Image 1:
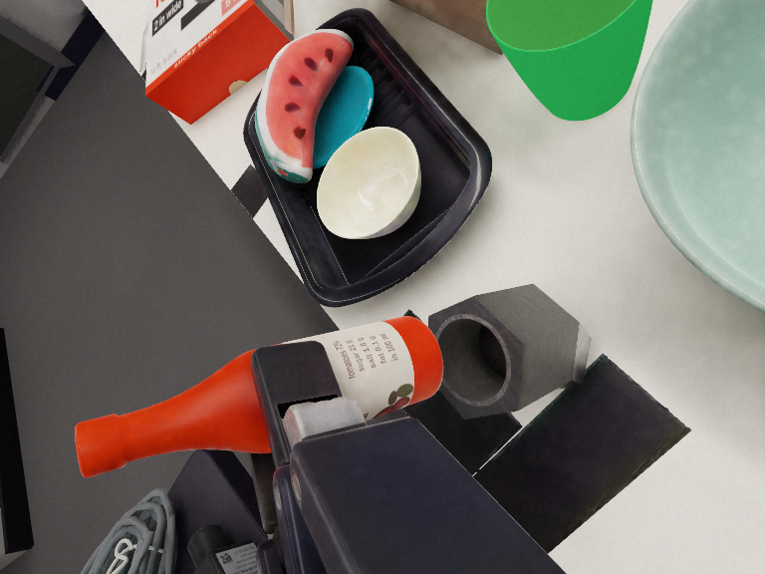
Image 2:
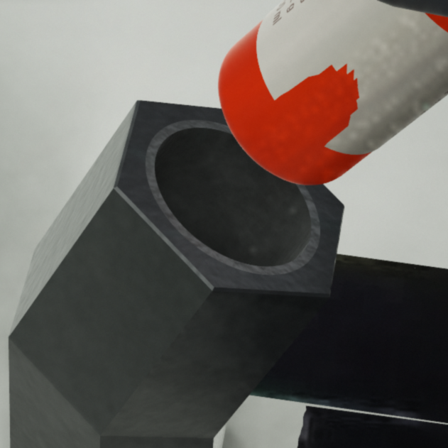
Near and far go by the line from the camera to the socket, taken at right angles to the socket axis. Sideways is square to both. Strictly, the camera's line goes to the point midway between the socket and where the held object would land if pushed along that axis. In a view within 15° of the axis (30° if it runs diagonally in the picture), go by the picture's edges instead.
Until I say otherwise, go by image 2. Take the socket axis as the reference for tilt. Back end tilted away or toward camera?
toward

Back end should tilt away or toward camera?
away

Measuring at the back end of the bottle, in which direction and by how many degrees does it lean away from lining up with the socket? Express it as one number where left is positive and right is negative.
-10°

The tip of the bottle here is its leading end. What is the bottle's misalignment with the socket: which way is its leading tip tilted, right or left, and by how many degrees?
Left, 10 degrees

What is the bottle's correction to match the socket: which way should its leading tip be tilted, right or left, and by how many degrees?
Right, 10 degrees

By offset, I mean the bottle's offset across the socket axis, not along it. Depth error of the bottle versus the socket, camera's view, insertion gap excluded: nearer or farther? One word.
nearer

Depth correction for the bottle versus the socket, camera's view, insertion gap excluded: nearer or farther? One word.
farther

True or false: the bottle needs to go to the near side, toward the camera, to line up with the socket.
False

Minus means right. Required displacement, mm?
-2 mm

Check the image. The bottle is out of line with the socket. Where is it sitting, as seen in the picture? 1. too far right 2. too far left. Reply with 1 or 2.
2

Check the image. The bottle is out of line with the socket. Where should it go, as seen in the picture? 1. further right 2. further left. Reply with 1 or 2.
1
